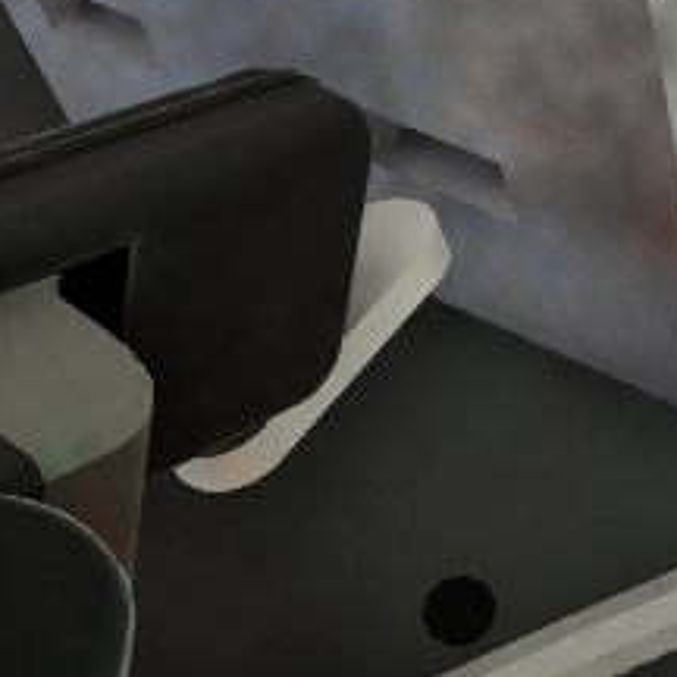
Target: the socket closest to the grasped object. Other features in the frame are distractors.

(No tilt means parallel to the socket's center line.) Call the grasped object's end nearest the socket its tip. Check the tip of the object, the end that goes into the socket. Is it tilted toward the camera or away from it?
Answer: Away from it

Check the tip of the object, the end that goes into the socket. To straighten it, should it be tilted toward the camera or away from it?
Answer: Toward the camera

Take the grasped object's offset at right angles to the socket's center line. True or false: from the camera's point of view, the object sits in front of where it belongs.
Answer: True

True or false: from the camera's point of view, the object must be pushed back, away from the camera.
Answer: True

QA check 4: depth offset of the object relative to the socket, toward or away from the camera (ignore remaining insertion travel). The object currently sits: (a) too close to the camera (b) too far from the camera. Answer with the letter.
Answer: a

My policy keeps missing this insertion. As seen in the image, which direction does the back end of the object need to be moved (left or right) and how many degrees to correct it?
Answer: Right, 5.7 degrees

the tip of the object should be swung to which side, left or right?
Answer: left

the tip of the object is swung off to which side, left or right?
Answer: right

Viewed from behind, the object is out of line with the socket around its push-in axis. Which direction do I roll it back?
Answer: Clockwise

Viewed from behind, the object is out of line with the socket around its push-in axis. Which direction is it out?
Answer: Counterclockwise

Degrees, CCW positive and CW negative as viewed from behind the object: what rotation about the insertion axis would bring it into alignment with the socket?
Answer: -14.6°

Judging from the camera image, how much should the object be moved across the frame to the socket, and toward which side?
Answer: 1.3 mm toward the left

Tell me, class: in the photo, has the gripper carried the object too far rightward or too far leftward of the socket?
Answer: It has carried it too far rightward.

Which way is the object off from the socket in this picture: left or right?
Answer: right
